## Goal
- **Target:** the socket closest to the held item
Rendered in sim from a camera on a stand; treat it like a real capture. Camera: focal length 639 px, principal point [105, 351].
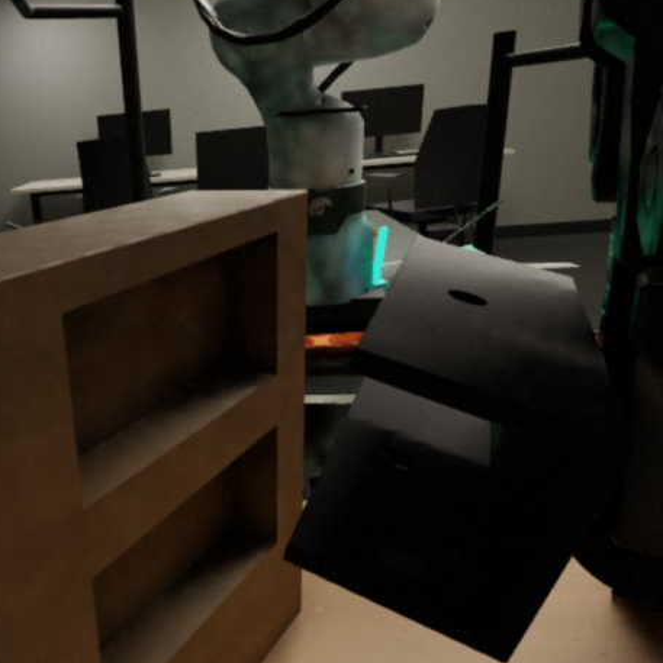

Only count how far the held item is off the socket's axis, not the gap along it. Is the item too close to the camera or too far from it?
Too close
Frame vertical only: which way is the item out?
Toward the top
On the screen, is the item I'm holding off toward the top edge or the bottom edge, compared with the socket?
top
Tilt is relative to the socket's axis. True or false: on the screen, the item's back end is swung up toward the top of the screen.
False
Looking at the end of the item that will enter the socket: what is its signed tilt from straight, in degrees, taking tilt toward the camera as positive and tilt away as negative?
16°
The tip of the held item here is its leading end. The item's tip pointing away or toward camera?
toward
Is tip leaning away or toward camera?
toward
